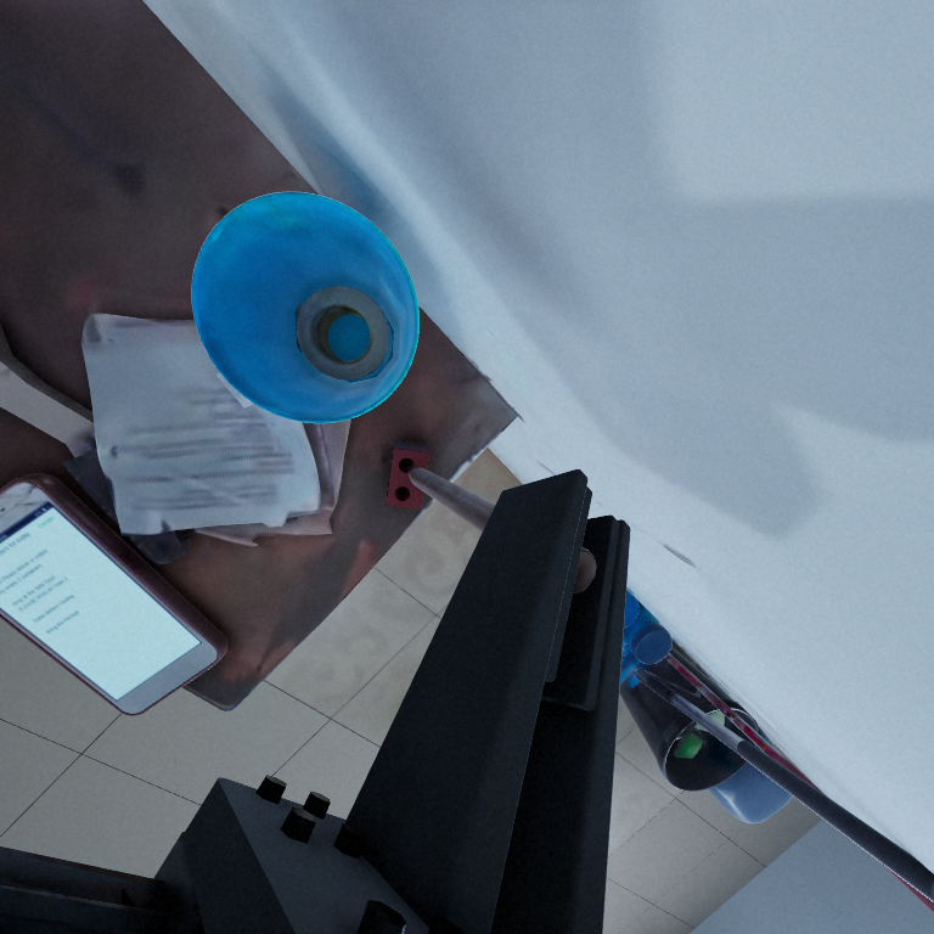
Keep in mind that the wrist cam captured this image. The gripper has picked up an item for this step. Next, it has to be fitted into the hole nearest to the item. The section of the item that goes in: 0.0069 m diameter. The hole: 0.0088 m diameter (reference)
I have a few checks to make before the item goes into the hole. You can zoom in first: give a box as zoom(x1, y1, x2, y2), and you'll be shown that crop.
zoom(350, 430, 480, 560)
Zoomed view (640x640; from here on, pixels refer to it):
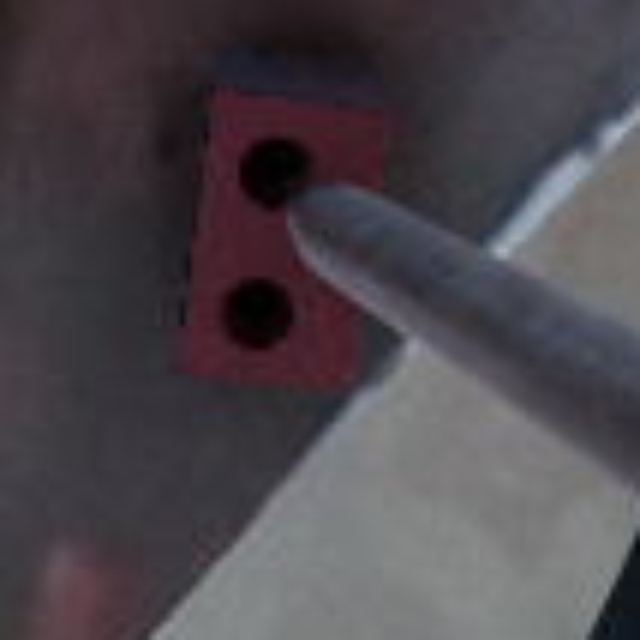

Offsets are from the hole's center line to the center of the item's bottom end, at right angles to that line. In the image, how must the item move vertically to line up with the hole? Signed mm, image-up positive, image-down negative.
+1.1 mm

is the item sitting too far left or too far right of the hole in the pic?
too far right

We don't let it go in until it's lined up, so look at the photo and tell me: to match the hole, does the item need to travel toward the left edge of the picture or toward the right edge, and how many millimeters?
Toward the left edge, 1.5 mm

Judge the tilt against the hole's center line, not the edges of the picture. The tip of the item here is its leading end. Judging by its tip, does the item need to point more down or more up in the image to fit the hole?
up

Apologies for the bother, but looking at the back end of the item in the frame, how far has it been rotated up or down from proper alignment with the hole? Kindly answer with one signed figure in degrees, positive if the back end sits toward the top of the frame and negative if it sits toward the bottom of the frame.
+6°

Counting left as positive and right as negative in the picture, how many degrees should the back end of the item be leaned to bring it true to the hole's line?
13°

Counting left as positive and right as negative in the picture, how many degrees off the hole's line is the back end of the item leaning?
-13°
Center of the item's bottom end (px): (292, 201)
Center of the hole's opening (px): (276, 173)
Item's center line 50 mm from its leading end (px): (434, 286)
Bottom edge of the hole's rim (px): (278, 210)
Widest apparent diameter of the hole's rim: 76 px
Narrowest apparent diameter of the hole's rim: 73 px
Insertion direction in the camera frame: [-0.18, -0.25, 0.95]
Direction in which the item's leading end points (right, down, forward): [-0.39, -0.14, 0.91]

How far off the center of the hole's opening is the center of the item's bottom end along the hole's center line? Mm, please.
Hard to tell when looking along the axis: about 1 to 23 mm. A look from the side would help.
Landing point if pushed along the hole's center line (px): (290, 181)
